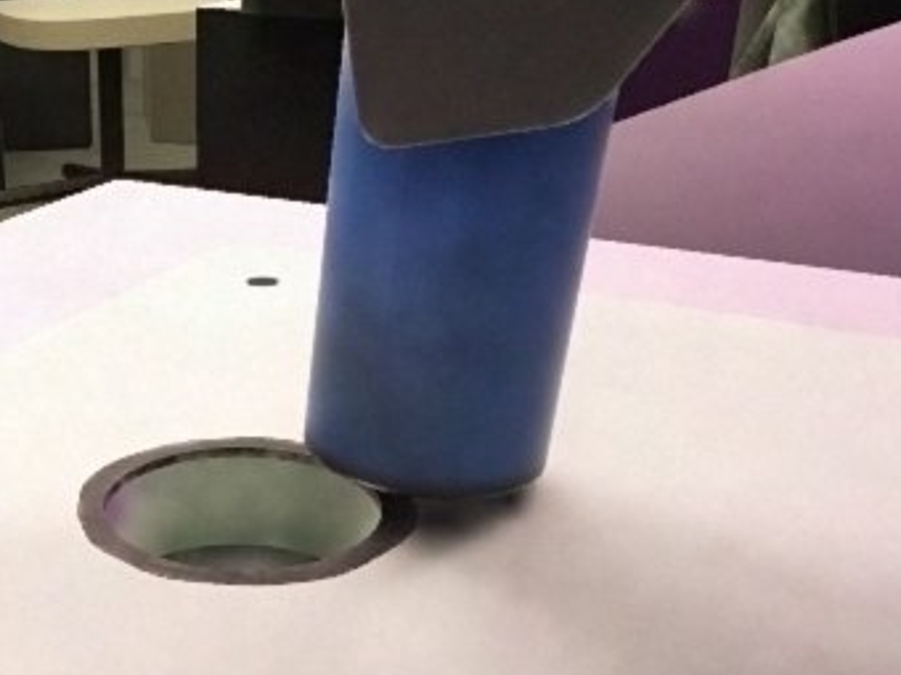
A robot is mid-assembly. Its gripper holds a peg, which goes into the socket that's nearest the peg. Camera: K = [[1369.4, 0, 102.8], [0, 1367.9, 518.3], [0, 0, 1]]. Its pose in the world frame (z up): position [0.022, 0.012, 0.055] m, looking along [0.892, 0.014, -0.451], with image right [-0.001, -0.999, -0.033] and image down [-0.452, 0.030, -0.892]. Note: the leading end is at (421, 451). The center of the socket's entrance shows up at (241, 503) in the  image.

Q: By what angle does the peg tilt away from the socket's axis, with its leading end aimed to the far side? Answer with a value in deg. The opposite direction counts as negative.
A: -1

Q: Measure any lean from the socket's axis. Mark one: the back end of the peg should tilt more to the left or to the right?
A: left

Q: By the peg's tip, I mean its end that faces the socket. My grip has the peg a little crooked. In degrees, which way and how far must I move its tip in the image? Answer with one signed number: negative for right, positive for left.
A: -4°

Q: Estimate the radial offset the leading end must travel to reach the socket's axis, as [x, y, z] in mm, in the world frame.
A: [-3.5, 12.4, 0.0]

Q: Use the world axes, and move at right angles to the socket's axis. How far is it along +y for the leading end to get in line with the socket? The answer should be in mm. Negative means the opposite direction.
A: 12.4

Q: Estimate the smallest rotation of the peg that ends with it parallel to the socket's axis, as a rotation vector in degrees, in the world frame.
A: [-4, 0, 0]

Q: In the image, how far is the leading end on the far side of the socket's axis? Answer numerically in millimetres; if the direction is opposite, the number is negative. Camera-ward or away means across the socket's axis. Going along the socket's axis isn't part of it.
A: 5.5

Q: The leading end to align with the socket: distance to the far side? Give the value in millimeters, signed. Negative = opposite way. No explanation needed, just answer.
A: -5.5

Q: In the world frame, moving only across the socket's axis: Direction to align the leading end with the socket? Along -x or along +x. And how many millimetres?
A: -x, 3.5 mm

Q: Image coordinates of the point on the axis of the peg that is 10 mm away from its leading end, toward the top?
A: (443, 308)

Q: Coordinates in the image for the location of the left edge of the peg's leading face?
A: (302, 440)

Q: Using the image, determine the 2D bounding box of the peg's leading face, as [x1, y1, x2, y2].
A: [303, 407, 545, 503]

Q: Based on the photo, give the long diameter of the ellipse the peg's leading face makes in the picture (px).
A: 244 px

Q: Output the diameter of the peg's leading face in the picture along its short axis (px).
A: 92 px

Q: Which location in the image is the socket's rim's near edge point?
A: (229, 570)

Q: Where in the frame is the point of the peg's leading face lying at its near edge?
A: (427, 502)

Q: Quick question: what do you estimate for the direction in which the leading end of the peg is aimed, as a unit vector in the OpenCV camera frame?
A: [-0.03, 0.89, 0.45]

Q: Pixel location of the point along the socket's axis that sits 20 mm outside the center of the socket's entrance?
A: (245, 199)

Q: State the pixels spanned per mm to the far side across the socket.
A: 6.8

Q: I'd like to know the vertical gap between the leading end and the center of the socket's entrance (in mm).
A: 1.7 mm

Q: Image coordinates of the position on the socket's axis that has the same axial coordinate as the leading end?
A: (241, 479)

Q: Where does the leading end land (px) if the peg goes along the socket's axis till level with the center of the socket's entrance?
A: (420, 475)
